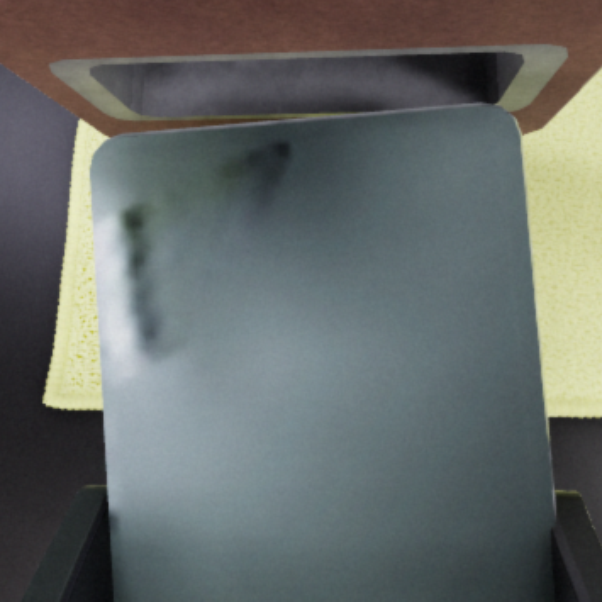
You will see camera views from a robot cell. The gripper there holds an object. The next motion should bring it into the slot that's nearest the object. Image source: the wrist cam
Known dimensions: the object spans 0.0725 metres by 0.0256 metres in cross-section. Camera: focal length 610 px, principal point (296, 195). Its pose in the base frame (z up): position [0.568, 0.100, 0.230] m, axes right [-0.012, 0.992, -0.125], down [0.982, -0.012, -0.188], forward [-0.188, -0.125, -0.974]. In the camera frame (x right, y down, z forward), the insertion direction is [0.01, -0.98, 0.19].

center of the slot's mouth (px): (304, 89)
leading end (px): (301, 126)
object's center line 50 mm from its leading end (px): (321, 405)
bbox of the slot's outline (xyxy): [78, 50, 532, 117]
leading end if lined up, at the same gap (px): (304, 132)
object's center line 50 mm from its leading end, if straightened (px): (298, 415)
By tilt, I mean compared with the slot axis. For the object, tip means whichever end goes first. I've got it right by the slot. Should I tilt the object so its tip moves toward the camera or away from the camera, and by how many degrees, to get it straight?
Tip away from the camera, 8°
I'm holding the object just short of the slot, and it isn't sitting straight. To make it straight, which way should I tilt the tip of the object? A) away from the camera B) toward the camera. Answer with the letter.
A
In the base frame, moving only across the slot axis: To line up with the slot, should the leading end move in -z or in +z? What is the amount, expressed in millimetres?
-z, 3.5 mm
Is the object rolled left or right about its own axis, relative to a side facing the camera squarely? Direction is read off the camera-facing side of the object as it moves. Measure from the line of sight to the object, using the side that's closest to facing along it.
left
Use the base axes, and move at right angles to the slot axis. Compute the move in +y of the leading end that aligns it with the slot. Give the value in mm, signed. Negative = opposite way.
0.1
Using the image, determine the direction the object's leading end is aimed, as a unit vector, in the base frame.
[-0.99, -0.07, 0.15]
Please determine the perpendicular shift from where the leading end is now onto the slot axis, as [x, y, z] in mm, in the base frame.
[0.0, 0.1, -3.5]
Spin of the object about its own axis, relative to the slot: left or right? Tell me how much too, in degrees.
right, 1 deg
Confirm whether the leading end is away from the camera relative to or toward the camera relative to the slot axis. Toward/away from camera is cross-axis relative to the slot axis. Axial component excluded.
toward
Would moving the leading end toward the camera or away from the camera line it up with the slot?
away
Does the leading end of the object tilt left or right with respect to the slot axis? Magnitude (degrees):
left, 5 deg
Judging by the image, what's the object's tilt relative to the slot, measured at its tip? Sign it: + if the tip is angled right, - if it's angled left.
-5°
